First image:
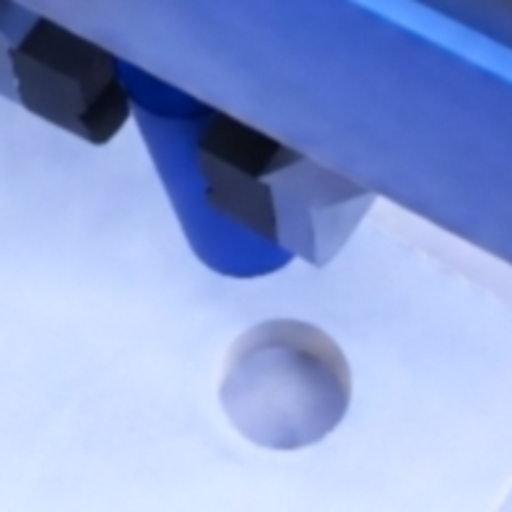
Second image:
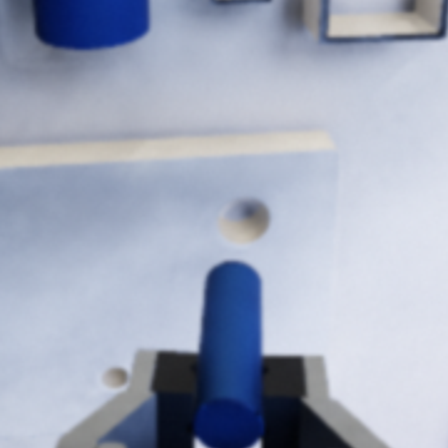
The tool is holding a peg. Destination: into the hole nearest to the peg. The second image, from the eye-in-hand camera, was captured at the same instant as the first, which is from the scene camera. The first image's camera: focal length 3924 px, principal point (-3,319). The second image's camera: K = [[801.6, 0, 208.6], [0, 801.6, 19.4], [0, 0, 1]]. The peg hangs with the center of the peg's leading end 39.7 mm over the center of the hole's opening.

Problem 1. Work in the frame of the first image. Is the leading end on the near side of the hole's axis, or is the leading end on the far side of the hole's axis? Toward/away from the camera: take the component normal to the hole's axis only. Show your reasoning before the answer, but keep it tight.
The first image: leading end at (248,218), hole at (283,384)
The second image: leading end at (233,283), hole at (244,221)
Let g be the gap along the axis, d the offset away from the first image's camera, and s the offset to the right in the first image
s ≈ -5.1 mm
In the first image it looks 19.5 mm out along the axis: 0.25 g + 0.97 d + 0.02 s = 19.5
In the second image it looks 15.2 mm out along the axis: 0.56 g - 0.8 d - 0.22 s = 15.2
Solving: g = 39.5 mm, d = 10.0 mm
=> far side
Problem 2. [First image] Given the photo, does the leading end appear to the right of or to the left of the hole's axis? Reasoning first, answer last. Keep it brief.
Leading end at (248,218), hole at (283,384)
Gap along the axis ≈ 39.7 mm
Pushed straight in, it lands at (246,308)
Its miss has a component of 40.1 px left
Scale that way ≈ 7.8 px/mm
Offset = 40.1 / 7.8 = 5.1 mm
=> left
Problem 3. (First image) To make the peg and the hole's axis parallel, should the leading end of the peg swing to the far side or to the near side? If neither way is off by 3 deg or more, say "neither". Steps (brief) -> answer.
Leading end at (248,218)
30 mm back along its center line: (210,120)
If it were straight, that would be at (250,139)
The difference has a component of 19.0 px to the far side
At about 8.49 px/mm, that's 19.0 / 8.49 = 2.2 mm
Its tail end leans asin(2.2 / 30) = 4° that way, so its leading end points to the near side
=> far side
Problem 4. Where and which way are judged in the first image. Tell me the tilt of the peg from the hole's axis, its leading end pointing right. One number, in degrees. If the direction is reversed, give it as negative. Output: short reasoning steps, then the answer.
Leading end at (248,218)
30 mm back along its center line: (210,120)
If it were straight, that would be at (250,139)
The difference has a component of 41.0 px left
At about 8.94 px/mm, that's 41.0 / 8.94 = 4.6 mm
Its tail end leans asin(4.6 / 30) = 9° that way, so its leading end points right
=> 9
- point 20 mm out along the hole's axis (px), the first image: (285,343)
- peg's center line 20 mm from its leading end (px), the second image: (231,334)
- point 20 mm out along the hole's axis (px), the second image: (254,257)
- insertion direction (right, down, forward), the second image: [-0.12, -0.32, 0.94]
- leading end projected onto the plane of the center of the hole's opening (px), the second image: (215,206)
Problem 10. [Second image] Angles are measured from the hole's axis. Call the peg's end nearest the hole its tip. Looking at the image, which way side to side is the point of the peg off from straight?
Right
